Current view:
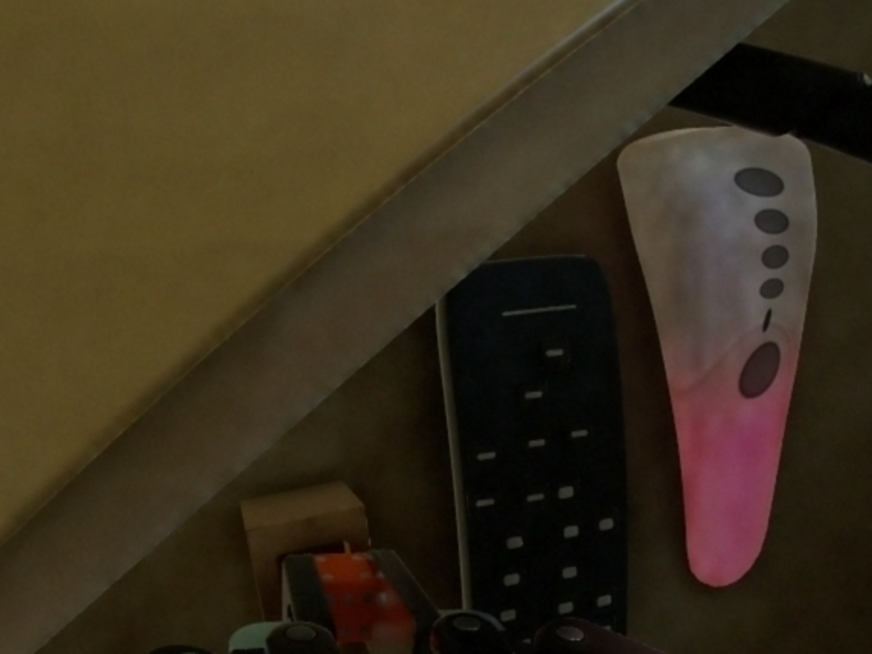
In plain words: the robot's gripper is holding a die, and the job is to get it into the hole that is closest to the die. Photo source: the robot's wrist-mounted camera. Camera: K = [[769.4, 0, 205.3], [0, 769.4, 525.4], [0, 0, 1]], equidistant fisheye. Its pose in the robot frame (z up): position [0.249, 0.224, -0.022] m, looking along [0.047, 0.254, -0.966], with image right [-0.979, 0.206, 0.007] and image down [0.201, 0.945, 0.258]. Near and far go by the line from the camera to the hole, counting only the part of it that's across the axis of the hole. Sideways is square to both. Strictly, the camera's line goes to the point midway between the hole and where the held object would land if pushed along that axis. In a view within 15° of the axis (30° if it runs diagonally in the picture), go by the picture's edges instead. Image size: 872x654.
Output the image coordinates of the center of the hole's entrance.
(317, 582)

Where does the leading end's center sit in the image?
(333, 581)

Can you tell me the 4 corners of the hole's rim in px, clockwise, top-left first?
(274, 554), (348, 539), (359, 608), (287, 623)

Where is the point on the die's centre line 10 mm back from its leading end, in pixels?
(342, 602)

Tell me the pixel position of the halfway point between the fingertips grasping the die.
(336, 591)

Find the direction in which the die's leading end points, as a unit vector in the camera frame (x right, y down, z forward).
[-0.04, -0.41, 0.91]

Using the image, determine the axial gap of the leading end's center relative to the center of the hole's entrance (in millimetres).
4

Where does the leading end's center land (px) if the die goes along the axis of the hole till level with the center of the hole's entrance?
(331, 576)

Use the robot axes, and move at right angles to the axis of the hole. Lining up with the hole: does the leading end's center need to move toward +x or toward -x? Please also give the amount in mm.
3 mm +x

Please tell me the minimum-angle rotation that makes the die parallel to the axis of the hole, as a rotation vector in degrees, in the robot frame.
[10, 0, 0]

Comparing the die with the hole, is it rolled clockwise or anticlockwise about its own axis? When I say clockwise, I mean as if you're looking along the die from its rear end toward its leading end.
clockwise

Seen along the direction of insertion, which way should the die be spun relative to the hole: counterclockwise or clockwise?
It should be spun counterclockwise.

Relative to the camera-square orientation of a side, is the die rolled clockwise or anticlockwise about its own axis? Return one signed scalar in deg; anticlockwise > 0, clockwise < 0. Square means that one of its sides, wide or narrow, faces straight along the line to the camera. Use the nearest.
-22

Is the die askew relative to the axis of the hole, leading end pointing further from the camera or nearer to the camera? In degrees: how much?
9° nearer

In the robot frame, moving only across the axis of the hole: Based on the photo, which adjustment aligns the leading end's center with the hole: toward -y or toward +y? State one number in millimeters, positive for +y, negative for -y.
1
